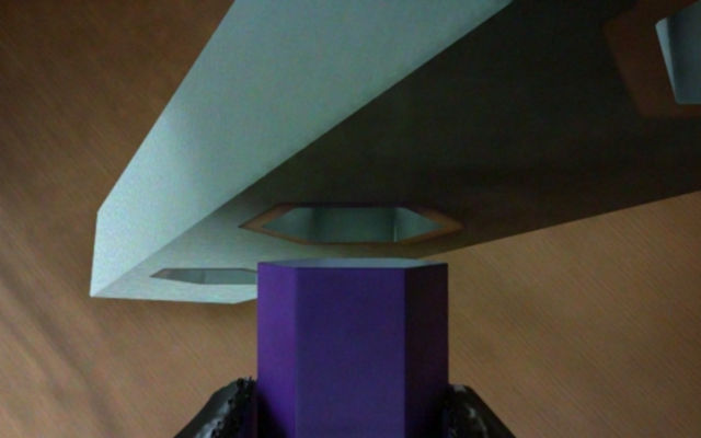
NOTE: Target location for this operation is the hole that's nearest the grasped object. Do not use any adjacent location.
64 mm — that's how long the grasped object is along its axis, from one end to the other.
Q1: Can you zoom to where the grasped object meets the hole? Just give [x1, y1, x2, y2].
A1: [190, 88, 540, 438]
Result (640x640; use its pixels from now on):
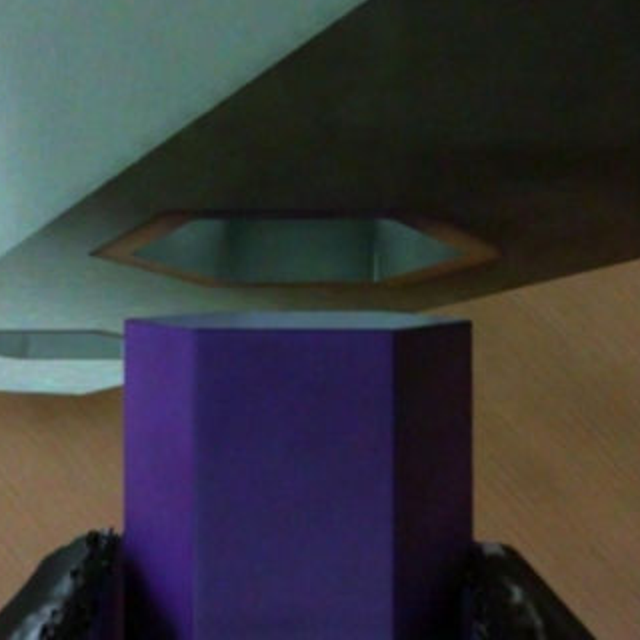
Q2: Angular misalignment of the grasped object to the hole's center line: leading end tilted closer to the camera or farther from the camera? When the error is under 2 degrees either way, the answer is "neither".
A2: closer
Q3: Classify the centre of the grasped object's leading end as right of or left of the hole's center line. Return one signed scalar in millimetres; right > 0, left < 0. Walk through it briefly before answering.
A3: Leading end at [297, 318], hole at [297, 254]
Gap along the axis ≈ 6.7 mm
Pushed straight in, it lands at [297, 238]
Its miss has a component of 0.2 px right
Scale that way ≈ 11.62 px/mm
Offset = 0.2 / 11.62 = 0.0 mm
Answer: 0.0
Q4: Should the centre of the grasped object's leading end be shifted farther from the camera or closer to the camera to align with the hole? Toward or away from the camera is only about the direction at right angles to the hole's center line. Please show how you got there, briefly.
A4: Leading end at [297, 318], hole at [297, 254]
Gap along the axis ≈ 6.7 mm
Pushed straight in, it lands at [297, 238]
Its miss has a component of 15.8 px closer to the camera
Scale that way ≈ 2.5 px/mm
Offset = 15.8 / 2.5 = 6.3 mm
Answer: farther
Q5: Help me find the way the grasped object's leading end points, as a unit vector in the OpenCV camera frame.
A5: [0.00, -1.00, 0.01]
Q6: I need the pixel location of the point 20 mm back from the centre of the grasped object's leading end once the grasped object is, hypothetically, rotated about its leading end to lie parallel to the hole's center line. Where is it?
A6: [296, 572]
